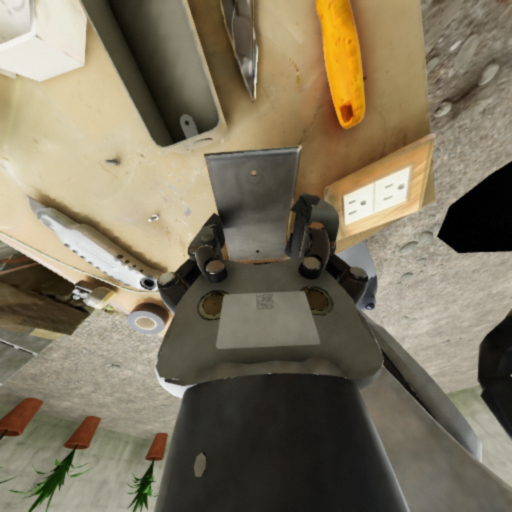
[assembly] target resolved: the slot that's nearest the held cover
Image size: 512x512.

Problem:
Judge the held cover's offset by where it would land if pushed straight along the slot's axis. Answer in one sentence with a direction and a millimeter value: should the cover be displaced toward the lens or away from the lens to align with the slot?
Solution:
It should be displaced 5.4 mm toward the lens.
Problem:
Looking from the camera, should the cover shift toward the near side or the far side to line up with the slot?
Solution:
Near side
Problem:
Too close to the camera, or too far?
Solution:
Too far.
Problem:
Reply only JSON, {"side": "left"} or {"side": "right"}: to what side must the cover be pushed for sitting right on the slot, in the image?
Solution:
{"side": "right"}
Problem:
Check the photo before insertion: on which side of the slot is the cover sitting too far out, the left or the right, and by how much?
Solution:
The left, 2.8 mm
